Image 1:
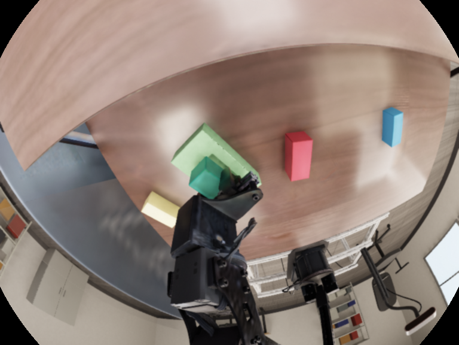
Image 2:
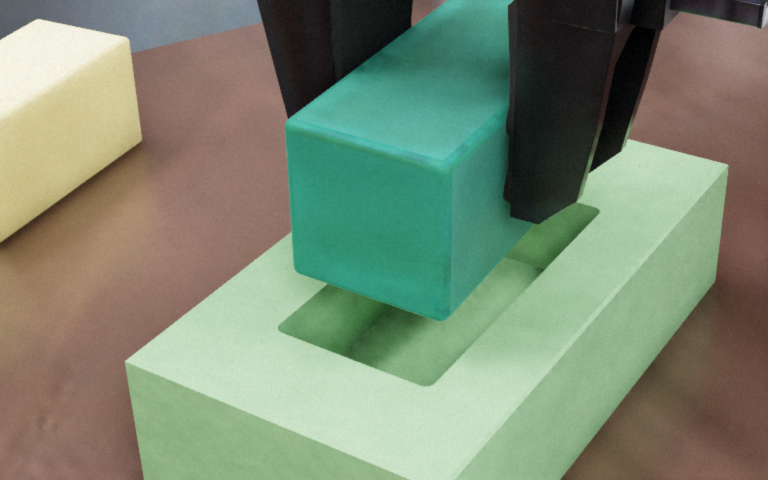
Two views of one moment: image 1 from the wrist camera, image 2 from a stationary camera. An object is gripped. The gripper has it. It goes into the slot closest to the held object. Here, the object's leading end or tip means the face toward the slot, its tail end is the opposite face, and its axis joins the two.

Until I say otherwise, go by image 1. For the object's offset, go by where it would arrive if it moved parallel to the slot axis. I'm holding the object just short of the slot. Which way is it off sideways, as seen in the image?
Left.
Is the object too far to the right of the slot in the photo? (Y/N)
N
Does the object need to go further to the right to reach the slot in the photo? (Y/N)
Y
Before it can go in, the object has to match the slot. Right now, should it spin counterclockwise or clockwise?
clockwise
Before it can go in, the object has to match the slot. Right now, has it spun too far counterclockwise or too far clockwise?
counterclockwise
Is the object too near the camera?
Yes
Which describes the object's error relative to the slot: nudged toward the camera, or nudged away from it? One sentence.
It's nudged toward the camera.
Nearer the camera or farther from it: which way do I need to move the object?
Farther from it.
